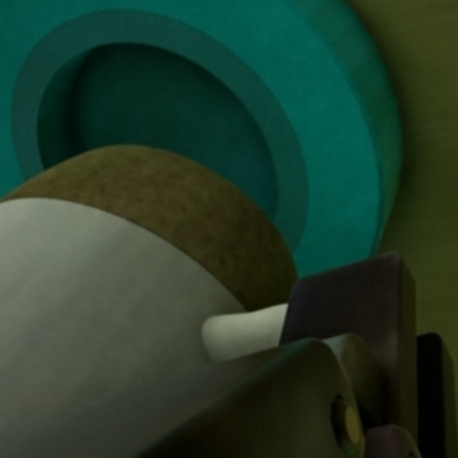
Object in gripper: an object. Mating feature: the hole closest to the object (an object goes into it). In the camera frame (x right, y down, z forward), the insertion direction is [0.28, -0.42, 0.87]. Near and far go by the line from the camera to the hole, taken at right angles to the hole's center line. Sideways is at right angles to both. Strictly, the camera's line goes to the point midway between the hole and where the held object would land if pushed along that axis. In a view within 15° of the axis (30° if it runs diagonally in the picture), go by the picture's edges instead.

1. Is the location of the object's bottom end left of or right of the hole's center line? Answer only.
Right
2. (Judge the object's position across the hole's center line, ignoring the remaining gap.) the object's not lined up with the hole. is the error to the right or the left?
to the right
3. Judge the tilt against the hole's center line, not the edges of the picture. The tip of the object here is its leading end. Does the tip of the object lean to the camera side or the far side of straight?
It leans to the camera side, by 7°.
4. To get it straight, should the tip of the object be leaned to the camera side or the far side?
Lean it 7° to the far side.
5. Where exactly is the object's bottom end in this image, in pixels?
(175, 253)
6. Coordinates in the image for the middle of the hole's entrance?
(152, 170)
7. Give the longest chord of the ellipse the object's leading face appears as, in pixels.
269 px
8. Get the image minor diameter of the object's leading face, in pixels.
168 px
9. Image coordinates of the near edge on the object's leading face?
(245, 188)
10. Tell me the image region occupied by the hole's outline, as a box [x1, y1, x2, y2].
[36, 42, 277, 278]
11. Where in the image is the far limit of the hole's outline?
(91, 239)
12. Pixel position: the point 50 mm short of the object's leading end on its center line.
(65, 406)
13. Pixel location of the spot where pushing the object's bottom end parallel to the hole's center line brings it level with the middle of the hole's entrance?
(216, 203)
